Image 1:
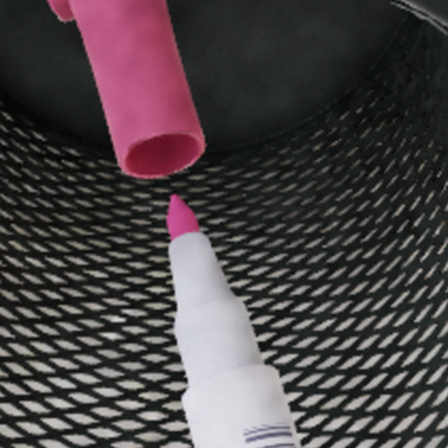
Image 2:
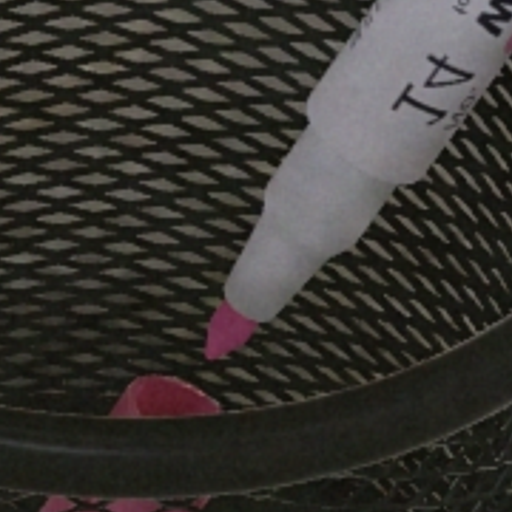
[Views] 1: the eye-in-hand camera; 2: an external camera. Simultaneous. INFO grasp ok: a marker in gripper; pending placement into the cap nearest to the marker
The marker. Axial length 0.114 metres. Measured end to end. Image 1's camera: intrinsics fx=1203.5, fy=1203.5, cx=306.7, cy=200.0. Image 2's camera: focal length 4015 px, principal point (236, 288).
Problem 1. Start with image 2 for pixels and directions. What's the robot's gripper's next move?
It's lined up and straight, so slide it straight in.
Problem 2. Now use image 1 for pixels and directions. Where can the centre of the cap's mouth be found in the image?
(162, 154)
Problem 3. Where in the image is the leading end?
(174, 196)
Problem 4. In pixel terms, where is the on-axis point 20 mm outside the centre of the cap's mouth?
(204, 302)
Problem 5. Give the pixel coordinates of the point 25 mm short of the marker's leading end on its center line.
(232, 392)
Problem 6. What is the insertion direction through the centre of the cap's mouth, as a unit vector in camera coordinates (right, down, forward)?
[-0.29, -0.85, 0.44]
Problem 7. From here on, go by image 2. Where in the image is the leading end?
(209, 356)
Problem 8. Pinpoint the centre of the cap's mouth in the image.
(185, 420)
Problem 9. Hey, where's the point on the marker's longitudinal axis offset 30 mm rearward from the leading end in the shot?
(404, 82)
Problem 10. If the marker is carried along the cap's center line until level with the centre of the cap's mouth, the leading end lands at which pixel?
(168, 414)
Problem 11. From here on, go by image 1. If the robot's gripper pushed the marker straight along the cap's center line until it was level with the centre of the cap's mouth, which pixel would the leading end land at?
(160, 148)
